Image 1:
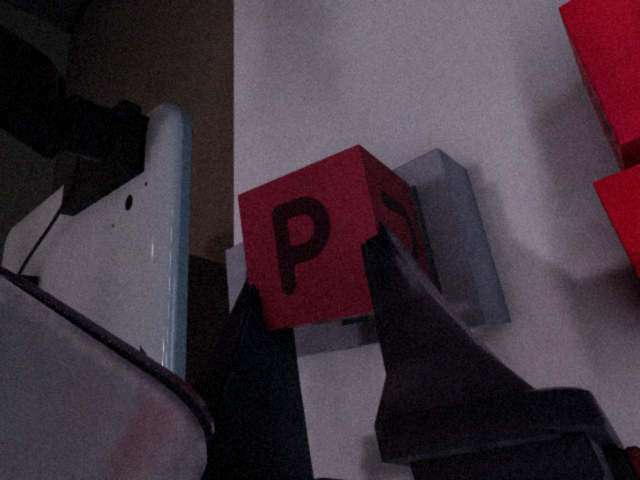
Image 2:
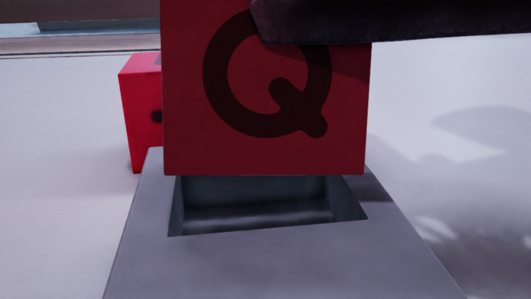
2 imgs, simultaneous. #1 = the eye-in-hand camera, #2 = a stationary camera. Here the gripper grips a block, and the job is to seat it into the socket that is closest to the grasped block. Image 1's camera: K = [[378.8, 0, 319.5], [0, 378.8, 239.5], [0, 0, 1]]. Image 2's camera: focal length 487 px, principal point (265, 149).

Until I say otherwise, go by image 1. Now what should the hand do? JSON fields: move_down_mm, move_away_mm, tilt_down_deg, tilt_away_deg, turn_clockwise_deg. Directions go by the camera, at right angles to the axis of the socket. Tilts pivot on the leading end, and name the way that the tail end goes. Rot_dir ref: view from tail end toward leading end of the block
{"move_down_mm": 0.2, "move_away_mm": 0.7, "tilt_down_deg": 0, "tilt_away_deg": 11, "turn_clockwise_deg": -1}

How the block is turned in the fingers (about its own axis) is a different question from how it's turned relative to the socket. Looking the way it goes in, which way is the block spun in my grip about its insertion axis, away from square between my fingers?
Clockwise
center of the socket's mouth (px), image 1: (377, 258)
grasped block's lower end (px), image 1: (366, 256)
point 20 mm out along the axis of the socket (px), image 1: (350, 253)
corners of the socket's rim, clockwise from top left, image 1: (325, 224), (415, 184), (444, 303), (341, 326)
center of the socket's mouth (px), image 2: (259, 184)
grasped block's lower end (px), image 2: (258, 154)
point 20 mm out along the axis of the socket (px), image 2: (257, 120)
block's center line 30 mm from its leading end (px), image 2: (260, 50)
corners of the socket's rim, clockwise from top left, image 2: (178, 157), (324, 147), (369, 219), (166, 237)
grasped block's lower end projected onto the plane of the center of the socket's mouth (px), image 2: (259, 183)
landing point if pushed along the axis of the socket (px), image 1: (378, 258)

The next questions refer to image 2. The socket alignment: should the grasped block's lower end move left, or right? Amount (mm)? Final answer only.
0.0 mm
